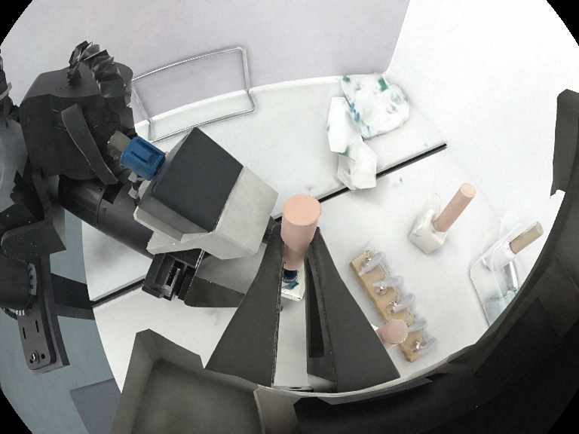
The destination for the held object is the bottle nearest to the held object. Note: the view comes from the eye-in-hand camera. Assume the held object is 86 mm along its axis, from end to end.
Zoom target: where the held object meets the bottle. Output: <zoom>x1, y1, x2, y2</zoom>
<zoom>250, 210, 350, 310</zoom>
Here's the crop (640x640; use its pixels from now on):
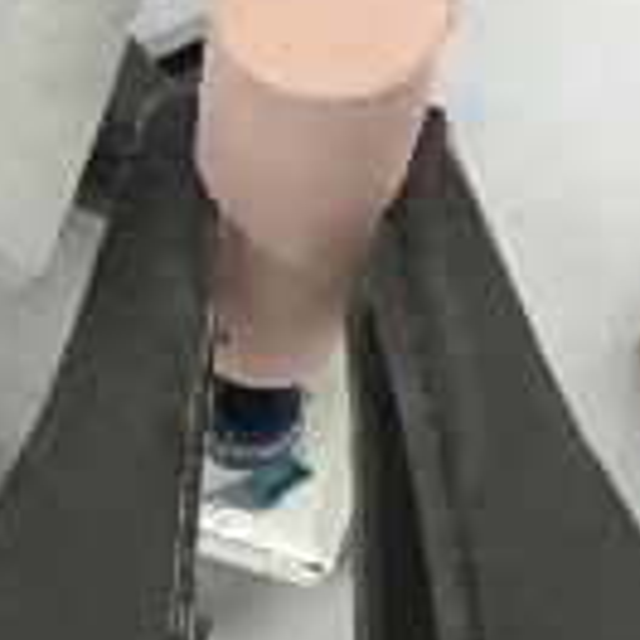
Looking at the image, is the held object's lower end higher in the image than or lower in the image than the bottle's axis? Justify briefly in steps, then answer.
Bottom at [254, 372], bottle at [251, 394]
Gap along the axis ≈ 2.0 mm
Pushed straight in, it lands at [253, 375]
Its miss has a component of 18.8 px toward the top of the picture
Scale that way ≈ 9.05 px/mm
Offset = 18.8 / 9.05 = 2.1 mm
Answer: higher
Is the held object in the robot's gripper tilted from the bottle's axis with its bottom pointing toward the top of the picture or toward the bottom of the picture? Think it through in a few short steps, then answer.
Bottom at [254, 372]
50 mm back along its center line: [288, 212]
If it were straight, that would be at [281, 238]
The difference has a component of 26.5 px toward the top of the picture
At about 12.75 px/mm, that's 26.5 / 12.75 = 2.1 mm
Its upper end leans asin(2.1 / 50) = 2° that way, so its bottom points toward the bottom of the picture
Answer: down
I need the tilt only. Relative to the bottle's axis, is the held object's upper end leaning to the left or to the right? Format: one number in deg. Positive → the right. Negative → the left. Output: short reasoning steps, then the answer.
Bottom at [254, 372]
50 mm back along its center line: [288, 212]
If it were straight, that would be at [281, 238]
The difference has a component of 6.6 px to the right
At about 13.35 px/mm, that's 6.6 / 13.35 = 0.5 mm
Its upper end leans asin(0.5 / 50) = 1° that way, so its bottom points to the left
Answer: 1
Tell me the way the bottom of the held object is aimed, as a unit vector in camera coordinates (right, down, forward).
[-0.05, 0.45, 0.89]
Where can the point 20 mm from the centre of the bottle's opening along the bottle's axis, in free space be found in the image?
[259, 355]
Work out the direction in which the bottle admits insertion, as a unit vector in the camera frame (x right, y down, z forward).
[-0.04, 0.41, 0.91]
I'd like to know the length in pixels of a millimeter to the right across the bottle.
9.3
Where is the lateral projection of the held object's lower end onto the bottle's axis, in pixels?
[252, 391]
